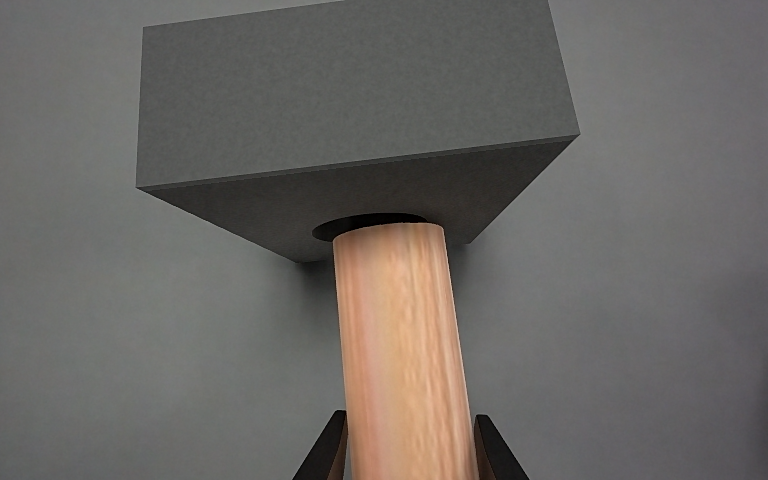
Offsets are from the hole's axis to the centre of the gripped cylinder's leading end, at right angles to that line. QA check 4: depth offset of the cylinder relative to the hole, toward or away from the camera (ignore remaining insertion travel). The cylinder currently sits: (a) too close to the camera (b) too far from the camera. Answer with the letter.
b
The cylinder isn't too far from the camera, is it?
Yes, it is.
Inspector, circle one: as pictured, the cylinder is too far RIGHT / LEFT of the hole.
Right
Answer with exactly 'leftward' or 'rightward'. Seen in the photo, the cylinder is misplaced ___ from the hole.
rightward
